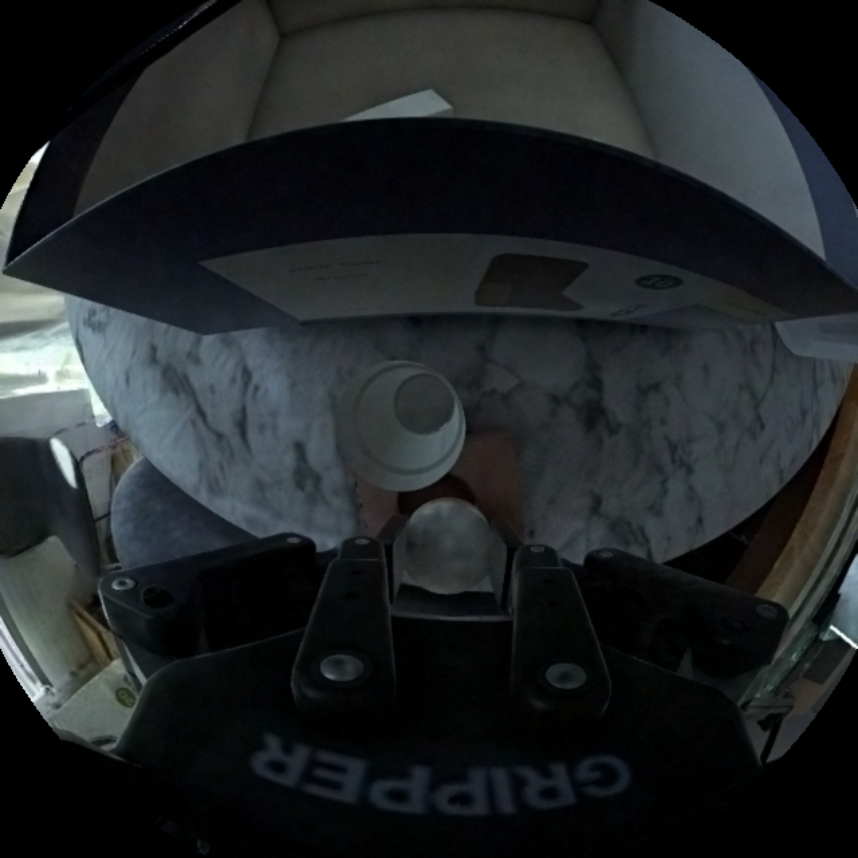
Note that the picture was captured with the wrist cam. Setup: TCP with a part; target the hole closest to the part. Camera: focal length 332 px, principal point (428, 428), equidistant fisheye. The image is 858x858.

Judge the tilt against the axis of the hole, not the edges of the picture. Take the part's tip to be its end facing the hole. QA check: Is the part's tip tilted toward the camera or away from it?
The tip is tilted 8° away from the camera.
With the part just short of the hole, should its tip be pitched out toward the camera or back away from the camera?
Out toward the camera
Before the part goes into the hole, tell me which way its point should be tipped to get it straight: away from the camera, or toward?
Toward
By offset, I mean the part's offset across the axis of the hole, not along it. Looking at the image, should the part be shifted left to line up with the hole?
Yes
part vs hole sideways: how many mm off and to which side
6.3 mm, right
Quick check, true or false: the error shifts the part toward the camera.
False
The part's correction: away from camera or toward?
Toward the camera.
